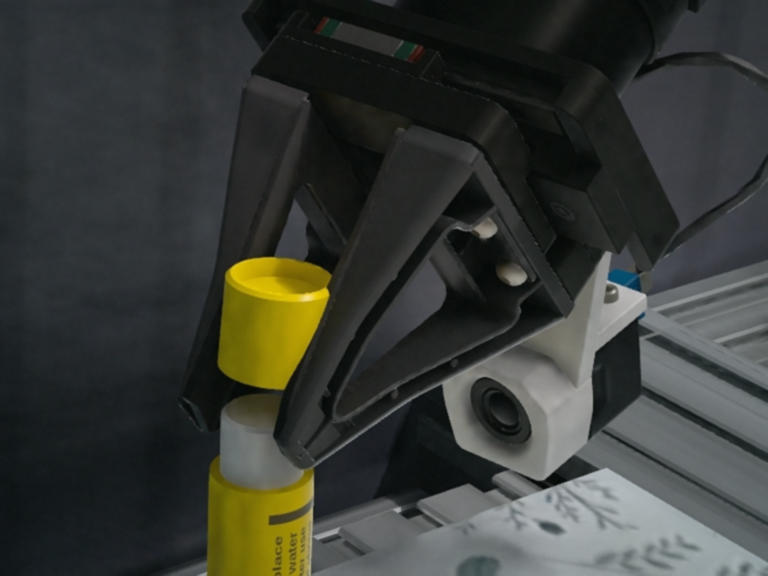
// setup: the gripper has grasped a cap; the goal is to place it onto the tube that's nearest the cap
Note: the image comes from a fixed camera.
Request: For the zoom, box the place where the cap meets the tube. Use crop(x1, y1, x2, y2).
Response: crop(140, 240, 400, 500)
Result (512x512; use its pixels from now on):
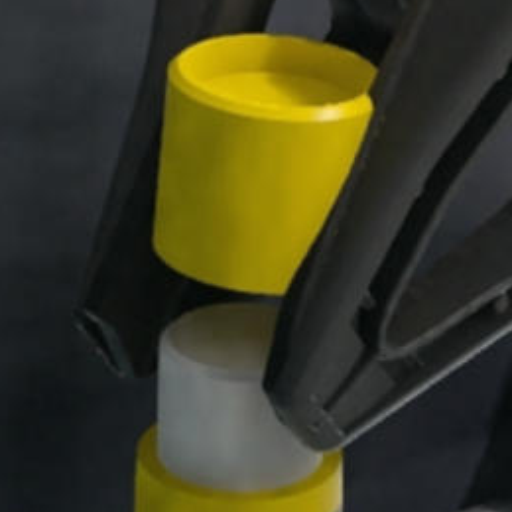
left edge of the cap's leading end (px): (152, 240)
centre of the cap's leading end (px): (262, 249)
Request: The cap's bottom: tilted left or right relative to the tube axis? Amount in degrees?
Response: 3° left
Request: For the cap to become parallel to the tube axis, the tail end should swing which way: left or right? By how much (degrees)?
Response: 3° left
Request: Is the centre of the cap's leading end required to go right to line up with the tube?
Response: no
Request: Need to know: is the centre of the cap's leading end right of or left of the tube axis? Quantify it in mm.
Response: 1.9 mm right
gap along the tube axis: 10.2 mm
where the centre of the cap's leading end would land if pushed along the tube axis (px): (260, 327)
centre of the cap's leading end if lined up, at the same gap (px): (245, 257)
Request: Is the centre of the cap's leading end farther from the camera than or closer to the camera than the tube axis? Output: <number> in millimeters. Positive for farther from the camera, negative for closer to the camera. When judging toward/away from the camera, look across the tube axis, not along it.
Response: 2.3
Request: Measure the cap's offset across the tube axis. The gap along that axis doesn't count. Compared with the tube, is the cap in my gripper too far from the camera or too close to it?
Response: It's too far from the camera.
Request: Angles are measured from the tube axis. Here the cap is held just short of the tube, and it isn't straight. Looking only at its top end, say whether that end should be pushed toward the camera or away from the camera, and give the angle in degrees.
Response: Toward the camera, 3°
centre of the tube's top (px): (243, 336)
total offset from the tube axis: 3.0 mm
